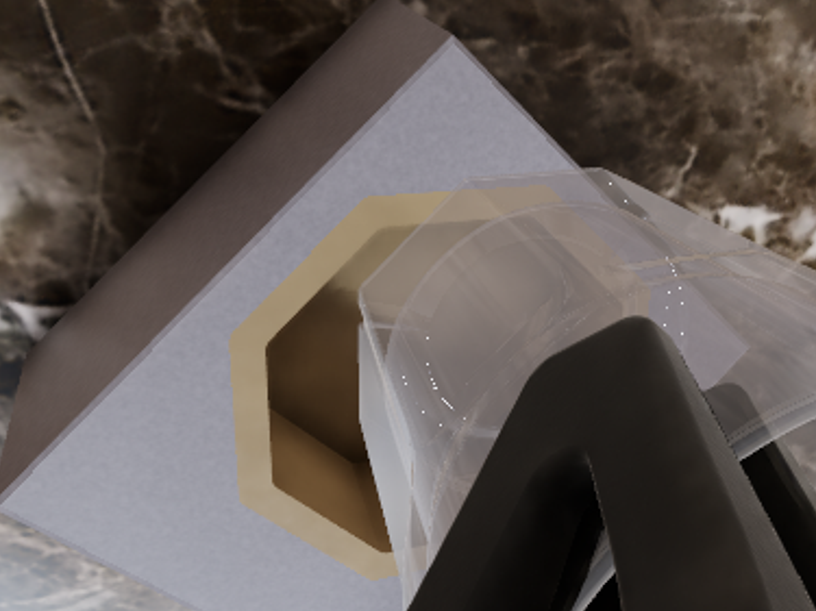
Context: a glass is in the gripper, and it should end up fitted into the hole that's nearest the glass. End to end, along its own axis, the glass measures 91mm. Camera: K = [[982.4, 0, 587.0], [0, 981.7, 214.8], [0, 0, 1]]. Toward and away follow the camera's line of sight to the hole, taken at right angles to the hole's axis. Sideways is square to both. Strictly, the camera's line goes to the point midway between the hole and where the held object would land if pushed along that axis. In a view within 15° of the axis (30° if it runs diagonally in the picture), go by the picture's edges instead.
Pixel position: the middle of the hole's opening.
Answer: (455, 389)
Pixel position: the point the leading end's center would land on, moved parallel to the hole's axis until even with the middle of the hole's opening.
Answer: (515, 316)
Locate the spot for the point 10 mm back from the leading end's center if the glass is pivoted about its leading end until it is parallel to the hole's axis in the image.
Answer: (542, 351)
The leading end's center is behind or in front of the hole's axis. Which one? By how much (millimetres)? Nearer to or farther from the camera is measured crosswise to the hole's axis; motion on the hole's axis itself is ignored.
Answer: 5.9 mm in front
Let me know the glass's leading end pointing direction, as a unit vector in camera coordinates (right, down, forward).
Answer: [-0.42, -0.36, 0.83]
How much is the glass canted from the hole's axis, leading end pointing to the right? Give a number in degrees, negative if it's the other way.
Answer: -1
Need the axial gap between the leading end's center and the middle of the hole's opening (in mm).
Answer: 5.0
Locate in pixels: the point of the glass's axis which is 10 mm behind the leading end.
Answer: (544, 353)
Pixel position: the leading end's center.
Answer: (524, 327)
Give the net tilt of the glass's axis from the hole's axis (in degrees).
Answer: 3
